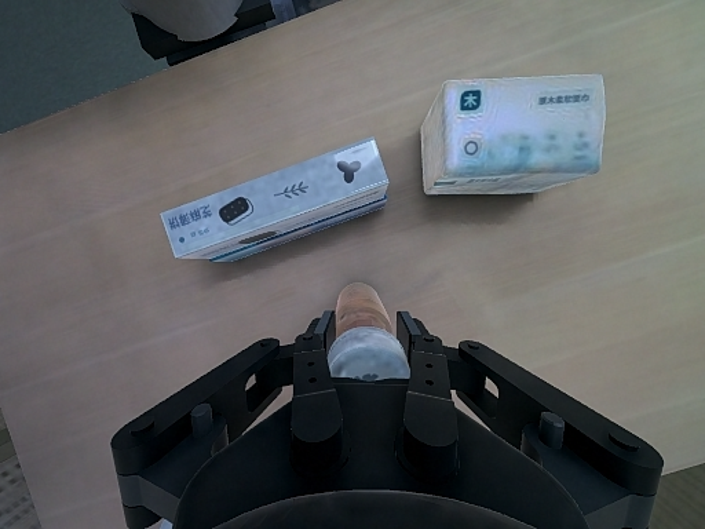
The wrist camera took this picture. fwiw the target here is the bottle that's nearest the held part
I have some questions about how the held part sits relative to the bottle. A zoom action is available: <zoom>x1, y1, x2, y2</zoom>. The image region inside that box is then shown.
<zoom>280, 290, 440, 450</zoom>
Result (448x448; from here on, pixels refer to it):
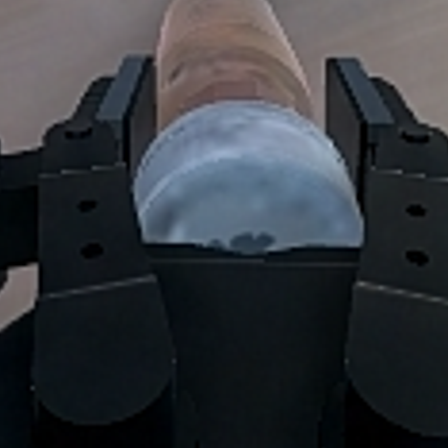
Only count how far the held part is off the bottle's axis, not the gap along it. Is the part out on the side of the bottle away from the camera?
No
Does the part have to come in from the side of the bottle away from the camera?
No
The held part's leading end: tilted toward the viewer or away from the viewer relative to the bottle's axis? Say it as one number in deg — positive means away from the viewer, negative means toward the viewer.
-8
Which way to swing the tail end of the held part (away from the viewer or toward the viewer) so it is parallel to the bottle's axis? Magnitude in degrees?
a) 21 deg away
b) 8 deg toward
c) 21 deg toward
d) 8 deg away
b
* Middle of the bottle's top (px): (239, 174)
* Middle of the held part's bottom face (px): (241, 203)
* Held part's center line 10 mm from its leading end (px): (244, 238)
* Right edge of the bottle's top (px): (319, 170)
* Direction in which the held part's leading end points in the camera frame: [0.02, -0.16, 0.99]
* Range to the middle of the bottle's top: 14.9 cm
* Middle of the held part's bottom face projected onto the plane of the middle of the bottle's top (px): (239, 159)
